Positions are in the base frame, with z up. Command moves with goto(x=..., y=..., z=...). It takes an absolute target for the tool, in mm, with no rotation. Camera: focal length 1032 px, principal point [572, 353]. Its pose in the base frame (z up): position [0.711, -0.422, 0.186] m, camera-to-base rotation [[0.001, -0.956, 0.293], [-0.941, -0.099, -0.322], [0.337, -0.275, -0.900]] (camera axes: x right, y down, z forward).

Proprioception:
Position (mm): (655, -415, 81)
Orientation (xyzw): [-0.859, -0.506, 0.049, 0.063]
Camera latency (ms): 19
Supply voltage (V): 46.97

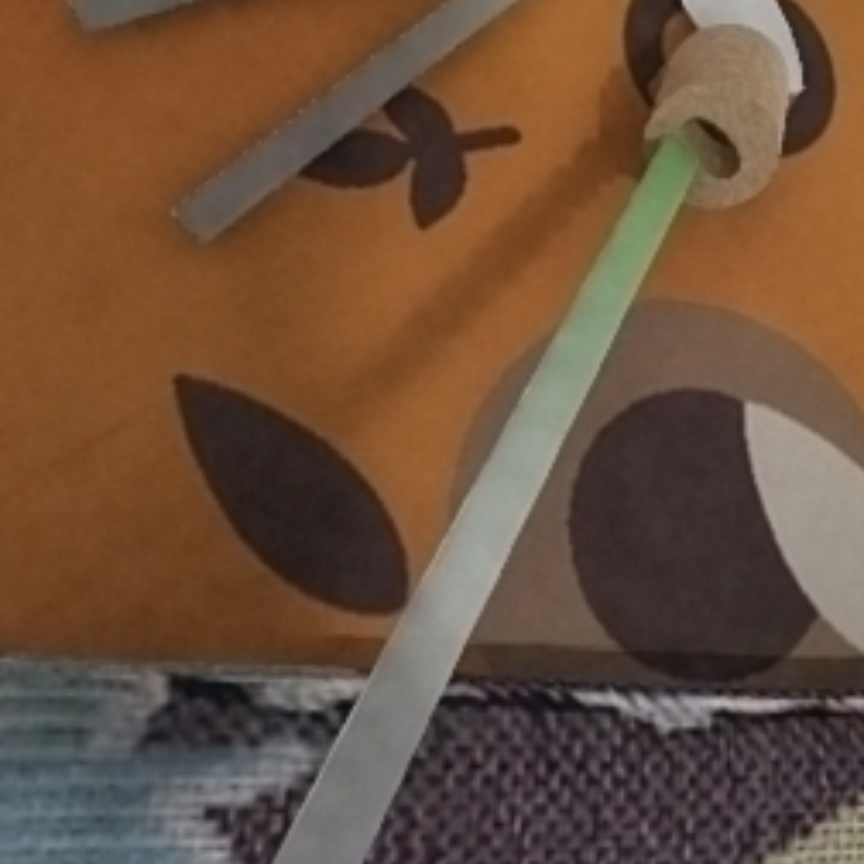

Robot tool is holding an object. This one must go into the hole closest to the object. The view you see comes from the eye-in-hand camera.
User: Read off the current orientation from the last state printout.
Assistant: [-0.859, -0.506, 0.049, 0.063]
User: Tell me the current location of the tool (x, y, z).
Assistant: (655, -415, 81)
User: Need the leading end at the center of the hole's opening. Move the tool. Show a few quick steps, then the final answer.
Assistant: Now at (655, -415, 81)
Move by (0, -5, 1)
x: 655 + 0 = 655
y: -415 - 5 = -420
z: 81 + 1 = 82
Answer: goto(x=655, y=-420, z=82)
